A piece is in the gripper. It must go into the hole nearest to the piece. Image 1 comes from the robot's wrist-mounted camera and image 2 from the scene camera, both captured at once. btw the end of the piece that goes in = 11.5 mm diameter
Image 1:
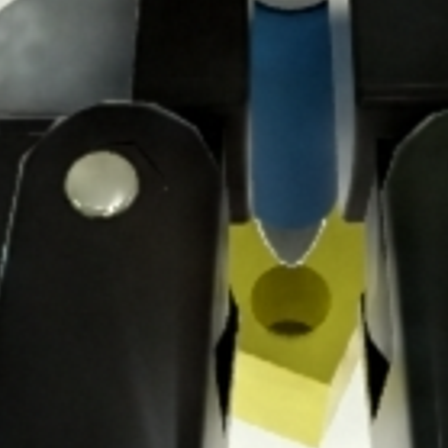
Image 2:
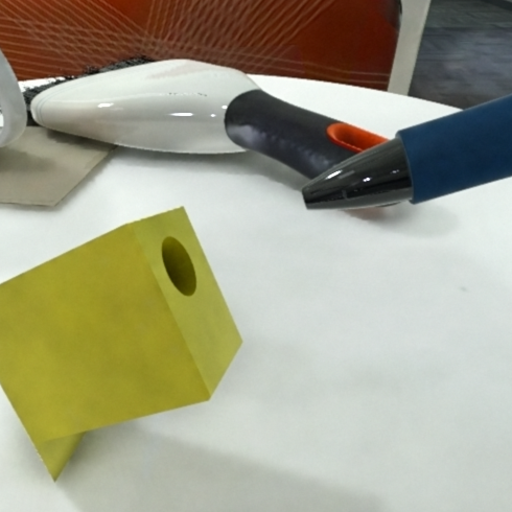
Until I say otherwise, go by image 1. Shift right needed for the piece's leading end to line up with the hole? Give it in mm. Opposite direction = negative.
0
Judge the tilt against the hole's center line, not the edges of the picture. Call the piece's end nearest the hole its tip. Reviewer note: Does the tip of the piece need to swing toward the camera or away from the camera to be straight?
The tip needs to swing 7° away from the camera.
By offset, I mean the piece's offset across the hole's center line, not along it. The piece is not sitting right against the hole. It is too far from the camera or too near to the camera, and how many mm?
Too near to the camera, by 3 mm.
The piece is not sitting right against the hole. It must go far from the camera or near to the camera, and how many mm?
Far from the camera, by 3 mm.
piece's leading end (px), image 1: (290, 253)
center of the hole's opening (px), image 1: (290, 299)
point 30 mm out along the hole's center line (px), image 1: (293, 222)
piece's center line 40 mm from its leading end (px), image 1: (292, 65)
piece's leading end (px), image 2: (303, 198)
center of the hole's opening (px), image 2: (179, 266)
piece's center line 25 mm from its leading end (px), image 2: (473, 148)
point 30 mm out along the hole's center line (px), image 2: (333, 204)
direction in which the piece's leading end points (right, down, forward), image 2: [-0.92, 0.22, 0.32]
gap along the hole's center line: 26 mm
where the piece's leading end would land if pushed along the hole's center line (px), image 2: (172, 254)
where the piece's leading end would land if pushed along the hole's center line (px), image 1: (288, 316)
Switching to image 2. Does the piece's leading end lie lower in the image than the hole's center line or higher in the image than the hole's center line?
higher
